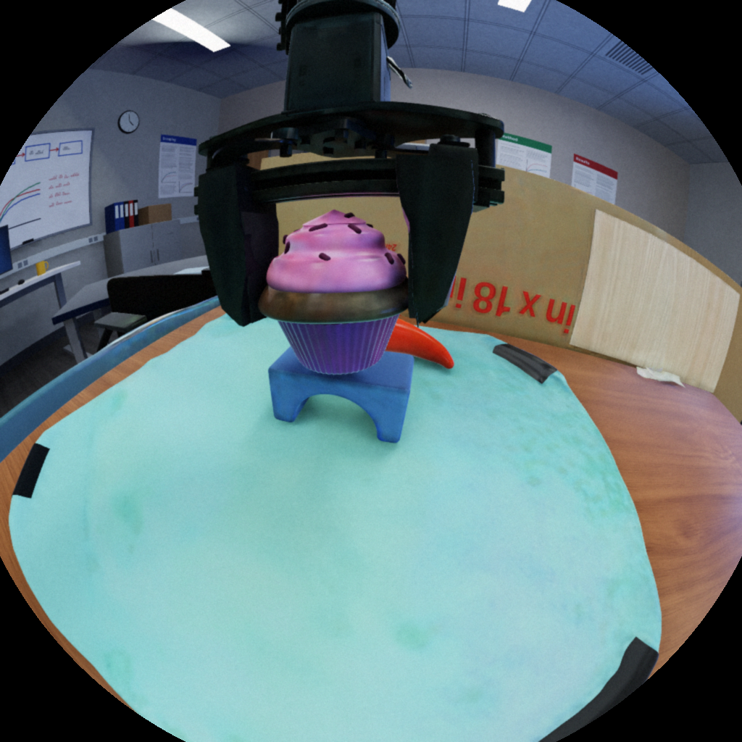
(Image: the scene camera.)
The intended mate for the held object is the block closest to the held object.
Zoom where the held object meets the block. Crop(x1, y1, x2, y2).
crop(170, 180, 520, 530)
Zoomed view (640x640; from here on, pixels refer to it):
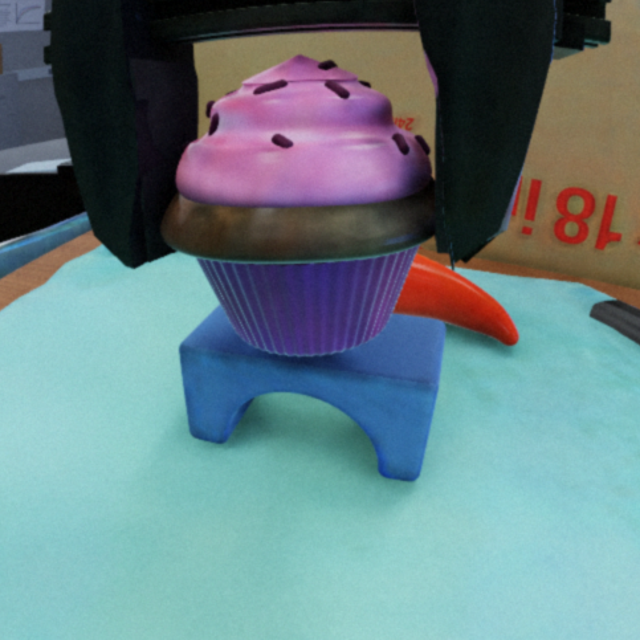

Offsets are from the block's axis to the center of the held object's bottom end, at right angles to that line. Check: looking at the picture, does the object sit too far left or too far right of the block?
Too far left

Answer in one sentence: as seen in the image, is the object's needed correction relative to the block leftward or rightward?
Its needed correction is rightward.

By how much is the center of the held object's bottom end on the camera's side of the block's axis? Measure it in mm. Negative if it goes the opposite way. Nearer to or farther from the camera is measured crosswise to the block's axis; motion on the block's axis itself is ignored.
+14.6

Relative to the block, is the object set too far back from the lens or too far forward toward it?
Too far forward toward the lens, 14.6 mm.

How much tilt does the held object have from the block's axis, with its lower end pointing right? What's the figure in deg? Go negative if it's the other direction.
+4

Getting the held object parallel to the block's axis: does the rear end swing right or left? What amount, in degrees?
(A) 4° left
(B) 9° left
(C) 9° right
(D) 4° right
D

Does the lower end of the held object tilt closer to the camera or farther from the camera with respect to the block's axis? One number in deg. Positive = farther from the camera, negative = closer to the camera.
0

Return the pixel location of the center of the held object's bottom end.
(311, 320)

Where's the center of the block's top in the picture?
(319, 328)

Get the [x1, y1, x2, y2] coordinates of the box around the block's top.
[179, 287, 446, 383]

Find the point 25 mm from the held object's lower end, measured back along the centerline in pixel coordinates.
(305, 196)

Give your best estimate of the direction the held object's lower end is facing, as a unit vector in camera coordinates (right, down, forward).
[0.00, 0.86, 0.51]

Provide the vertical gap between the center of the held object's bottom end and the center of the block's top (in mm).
9.7

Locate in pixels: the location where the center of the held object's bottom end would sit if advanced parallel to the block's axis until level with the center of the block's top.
(310, 361)
